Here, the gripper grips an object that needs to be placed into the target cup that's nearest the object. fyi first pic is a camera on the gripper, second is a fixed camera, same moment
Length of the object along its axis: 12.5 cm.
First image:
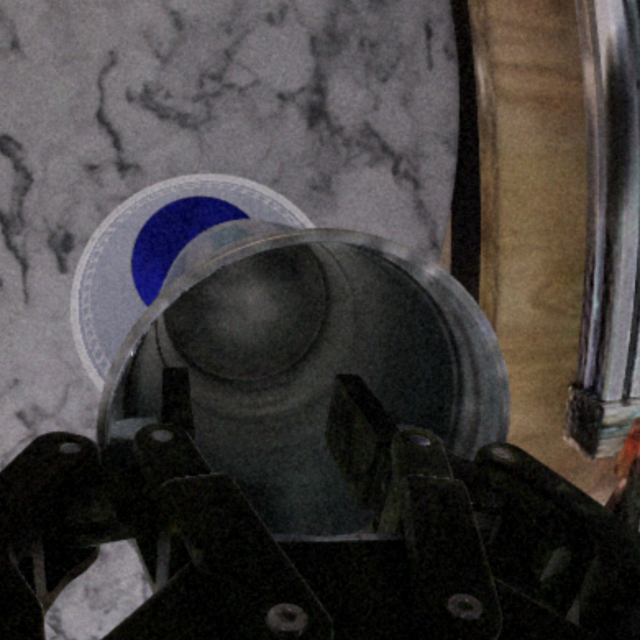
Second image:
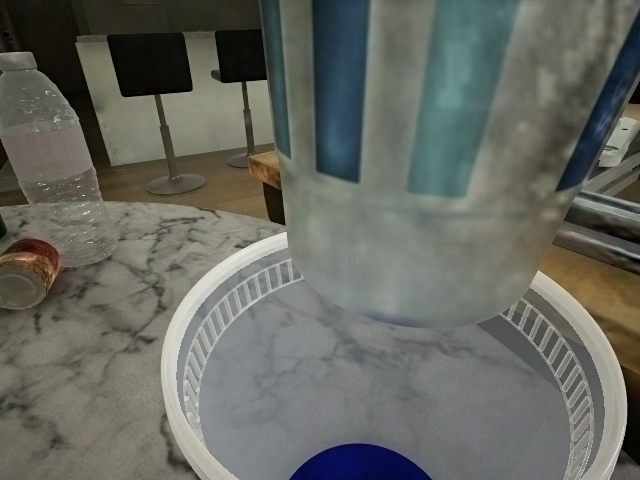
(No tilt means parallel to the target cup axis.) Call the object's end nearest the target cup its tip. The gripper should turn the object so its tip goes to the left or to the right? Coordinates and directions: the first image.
So the tip goes to the right.

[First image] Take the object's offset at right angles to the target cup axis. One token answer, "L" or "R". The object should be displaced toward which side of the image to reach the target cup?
L

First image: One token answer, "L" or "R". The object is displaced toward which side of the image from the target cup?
R

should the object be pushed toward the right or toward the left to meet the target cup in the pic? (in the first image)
toward the left

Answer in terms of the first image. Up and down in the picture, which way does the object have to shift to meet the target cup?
Down

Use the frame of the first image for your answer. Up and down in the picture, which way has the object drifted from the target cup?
Up

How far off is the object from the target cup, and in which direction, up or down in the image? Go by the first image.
8 mm up

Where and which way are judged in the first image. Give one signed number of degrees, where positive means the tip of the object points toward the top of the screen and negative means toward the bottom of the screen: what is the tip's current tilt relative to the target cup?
3

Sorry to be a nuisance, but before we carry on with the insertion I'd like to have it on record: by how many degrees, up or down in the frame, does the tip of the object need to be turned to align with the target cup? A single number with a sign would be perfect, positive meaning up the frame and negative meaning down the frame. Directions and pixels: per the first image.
-3°
